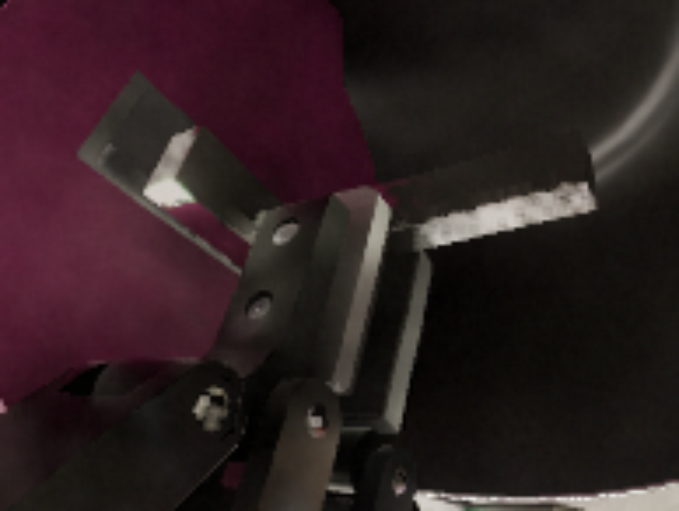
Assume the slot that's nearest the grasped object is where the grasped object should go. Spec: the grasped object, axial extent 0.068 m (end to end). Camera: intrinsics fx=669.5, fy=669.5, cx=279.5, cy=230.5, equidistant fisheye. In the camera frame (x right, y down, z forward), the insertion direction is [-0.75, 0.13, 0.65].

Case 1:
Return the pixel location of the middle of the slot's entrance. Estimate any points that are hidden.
(228, 215)
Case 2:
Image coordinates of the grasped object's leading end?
(251, 248)
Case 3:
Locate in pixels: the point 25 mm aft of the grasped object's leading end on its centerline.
(356, 217)
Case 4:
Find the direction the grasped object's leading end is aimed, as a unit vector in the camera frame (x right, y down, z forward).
[-0.79, 0.24, 0.56]
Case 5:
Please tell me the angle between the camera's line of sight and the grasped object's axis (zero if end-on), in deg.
53
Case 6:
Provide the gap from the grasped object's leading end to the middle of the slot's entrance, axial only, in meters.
0.0047
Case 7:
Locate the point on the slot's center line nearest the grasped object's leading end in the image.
(244, 212)
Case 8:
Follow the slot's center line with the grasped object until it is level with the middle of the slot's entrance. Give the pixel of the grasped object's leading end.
(234, 250)
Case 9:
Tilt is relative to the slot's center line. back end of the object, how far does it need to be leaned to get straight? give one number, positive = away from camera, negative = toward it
-6°
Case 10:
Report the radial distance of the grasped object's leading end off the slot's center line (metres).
0.0074
